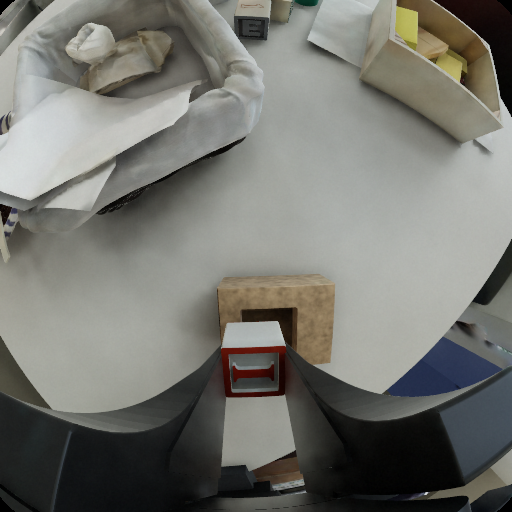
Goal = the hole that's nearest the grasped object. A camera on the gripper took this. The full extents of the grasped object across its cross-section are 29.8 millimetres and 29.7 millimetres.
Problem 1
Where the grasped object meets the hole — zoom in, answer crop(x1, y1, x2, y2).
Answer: crop(160, 270, 320, 430)
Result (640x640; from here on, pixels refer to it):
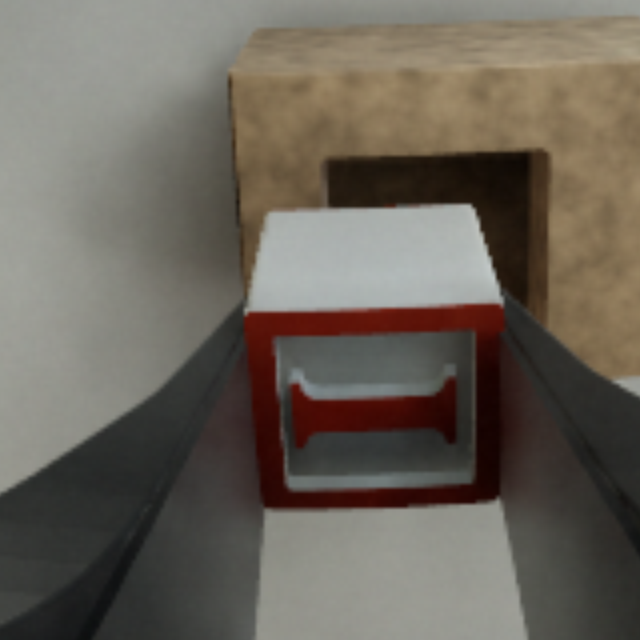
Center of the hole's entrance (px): [437, 259]
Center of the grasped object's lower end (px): [372, 299]
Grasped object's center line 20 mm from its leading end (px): [376, 370]
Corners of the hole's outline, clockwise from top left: [319, 158], [550, 148], [546, 348], [330, 359]
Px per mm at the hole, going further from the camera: 5.8
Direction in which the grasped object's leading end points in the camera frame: [-0.03, -0.11, 0.99]
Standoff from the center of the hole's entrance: 10.2 mm
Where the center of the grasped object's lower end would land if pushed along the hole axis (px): [372, 271]
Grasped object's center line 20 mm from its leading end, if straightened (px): [374, 366]

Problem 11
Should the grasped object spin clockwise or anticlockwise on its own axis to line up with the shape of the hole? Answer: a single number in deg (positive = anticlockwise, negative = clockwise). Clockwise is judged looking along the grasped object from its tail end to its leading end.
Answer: 0

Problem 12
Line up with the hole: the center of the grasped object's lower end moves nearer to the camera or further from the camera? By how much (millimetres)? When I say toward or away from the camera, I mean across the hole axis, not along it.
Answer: 1.0 mm nearer

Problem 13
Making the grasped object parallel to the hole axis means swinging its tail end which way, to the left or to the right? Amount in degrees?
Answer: 1° left
